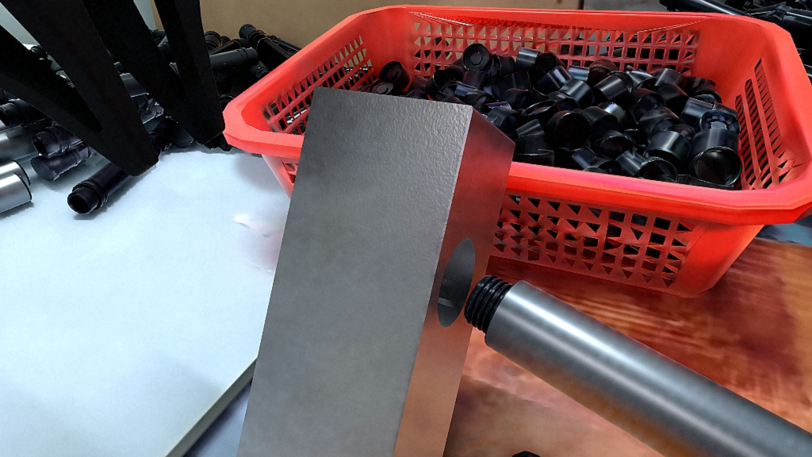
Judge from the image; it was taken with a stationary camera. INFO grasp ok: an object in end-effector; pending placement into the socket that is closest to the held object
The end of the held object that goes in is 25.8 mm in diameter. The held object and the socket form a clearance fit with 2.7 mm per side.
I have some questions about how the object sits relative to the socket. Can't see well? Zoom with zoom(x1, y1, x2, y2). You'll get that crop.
zoom(400, 67, 790, 457)
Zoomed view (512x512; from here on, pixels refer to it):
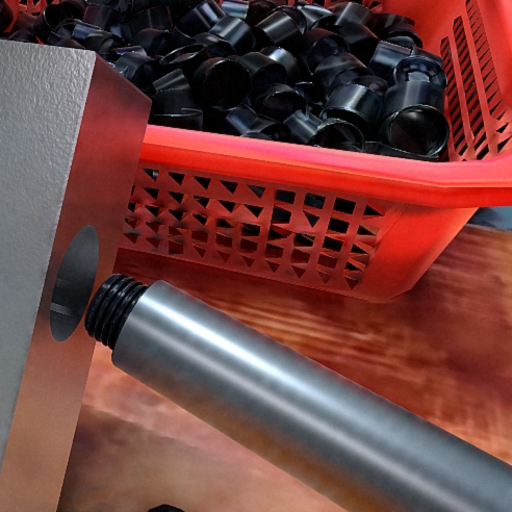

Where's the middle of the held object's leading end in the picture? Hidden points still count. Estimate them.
[102, 301]

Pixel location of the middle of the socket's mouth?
[76, 283]

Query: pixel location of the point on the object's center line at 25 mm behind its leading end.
[185, 349]

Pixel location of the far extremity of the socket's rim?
[92, 288]

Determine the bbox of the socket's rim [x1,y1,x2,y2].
[49, 225, 98, 341]

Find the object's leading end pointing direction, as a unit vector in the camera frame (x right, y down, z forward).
[-0.77, -0.42, 0.47]

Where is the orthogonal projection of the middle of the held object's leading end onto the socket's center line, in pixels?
[93, 288]

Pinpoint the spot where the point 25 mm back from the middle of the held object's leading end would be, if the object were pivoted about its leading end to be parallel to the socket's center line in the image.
[194, 329]

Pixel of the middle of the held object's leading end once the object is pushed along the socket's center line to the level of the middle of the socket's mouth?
[85, 296]

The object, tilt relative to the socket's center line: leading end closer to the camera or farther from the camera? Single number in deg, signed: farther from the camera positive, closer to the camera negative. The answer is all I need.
2

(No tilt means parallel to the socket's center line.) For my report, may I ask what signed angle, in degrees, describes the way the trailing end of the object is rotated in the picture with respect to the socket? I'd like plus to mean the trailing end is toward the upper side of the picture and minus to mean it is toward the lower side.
-13°

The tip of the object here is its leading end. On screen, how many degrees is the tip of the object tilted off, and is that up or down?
13°, up

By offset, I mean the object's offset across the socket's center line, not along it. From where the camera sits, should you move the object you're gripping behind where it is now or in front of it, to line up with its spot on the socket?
In front
